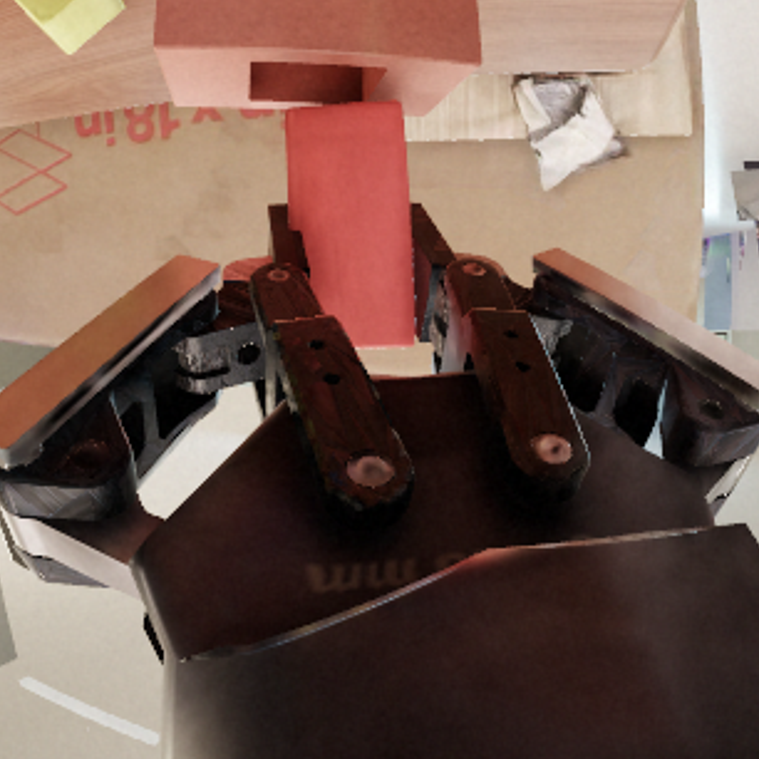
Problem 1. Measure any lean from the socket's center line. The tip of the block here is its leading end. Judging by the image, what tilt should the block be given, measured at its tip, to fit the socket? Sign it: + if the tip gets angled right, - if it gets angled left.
3.4°
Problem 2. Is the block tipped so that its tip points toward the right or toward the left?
Its tip points toward the left.
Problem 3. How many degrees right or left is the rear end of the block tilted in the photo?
3.4° right.
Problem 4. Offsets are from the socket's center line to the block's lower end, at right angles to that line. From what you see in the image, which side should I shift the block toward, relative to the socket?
The left
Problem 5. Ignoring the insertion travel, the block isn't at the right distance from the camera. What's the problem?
It's too far from the camera.
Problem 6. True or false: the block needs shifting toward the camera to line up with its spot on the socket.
True
